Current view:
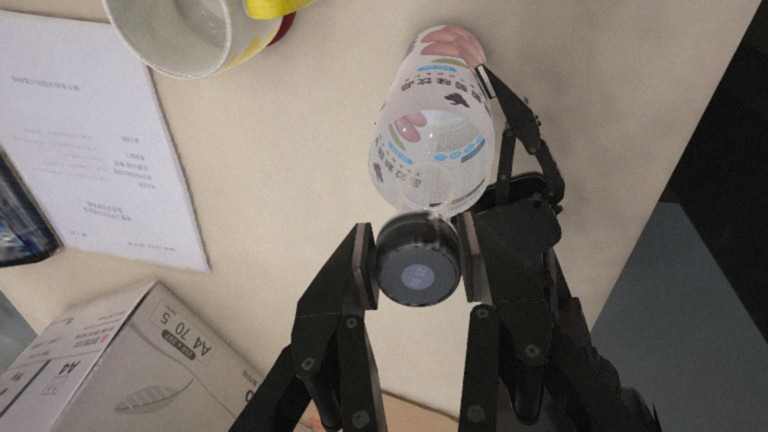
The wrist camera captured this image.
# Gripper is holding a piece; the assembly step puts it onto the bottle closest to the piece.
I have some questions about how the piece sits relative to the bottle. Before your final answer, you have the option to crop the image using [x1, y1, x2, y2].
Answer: [330, 130, 530, 330]
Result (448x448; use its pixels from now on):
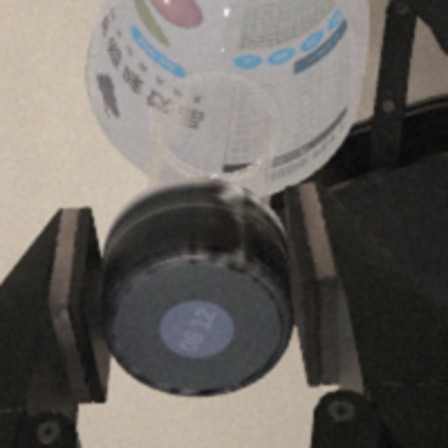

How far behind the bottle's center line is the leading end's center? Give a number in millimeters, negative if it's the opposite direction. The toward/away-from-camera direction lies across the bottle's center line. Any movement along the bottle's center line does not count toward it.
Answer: -5.5

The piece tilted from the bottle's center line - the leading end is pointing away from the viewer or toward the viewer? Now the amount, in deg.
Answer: Away, 7.8°

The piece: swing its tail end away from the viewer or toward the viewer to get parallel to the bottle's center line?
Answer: Away

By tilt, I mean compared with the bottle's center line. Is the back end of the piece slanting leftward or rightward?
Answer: It slants rightward.

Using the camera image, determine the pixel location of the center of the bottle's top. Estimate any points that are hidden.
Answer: (207, 182)

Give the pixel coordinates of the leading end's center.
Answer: (195, 254)

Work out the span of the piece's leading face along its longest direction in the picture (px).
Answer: 183 px

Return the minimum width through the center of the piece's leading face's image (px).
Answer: 150 px

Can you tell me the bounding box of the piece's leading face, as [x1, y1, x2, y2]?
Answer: [104, 175, 287, 325]

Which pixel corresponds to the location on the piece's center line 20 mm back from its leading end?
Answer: (197, 329)

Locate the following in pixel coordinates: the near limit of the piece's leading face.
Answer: (205, 175)

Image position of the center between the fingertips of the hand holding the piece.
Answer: (194, 252)

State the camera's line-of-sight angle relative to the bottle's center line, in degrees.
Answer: 38.5°

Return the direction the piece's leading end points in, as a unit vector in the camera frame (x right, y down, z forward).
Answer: [0.05, -0.53, 0.85]

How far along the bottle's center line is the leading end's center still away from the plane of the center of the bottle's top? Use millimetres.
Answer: 27.3 mm

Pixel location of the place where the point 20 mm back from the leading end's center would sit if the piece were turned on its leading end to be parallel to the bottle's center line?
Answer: (182, 340)

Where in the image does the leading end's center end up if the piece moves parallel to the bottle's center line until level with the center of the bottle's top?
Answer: (209, 160)

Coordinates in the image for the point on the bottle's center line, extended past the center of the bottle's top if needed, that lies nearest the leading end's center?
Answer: (193, 277)
